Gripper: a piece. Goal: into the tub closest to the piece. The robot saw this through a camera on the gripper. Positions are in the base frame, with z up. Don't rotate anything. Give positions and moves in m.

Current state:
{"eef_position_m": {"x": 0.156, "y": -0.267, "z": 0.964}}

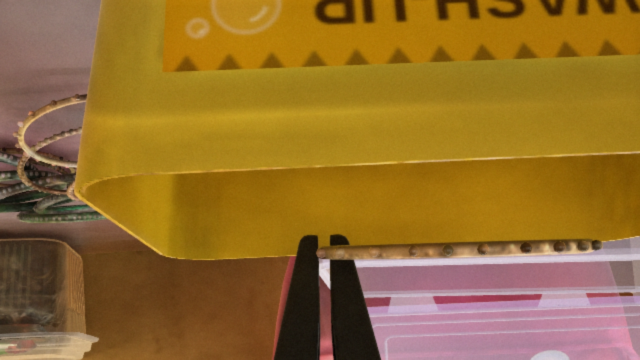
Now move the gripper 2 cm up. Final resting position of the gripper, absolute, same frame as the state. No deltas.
{"x": 0.156, "y": -0.267, "z": 0.984}

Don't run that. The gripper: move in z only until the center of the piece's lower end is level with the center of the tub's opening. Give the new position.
{"x": 0.156, "y": -0.267, "z": 0.958}
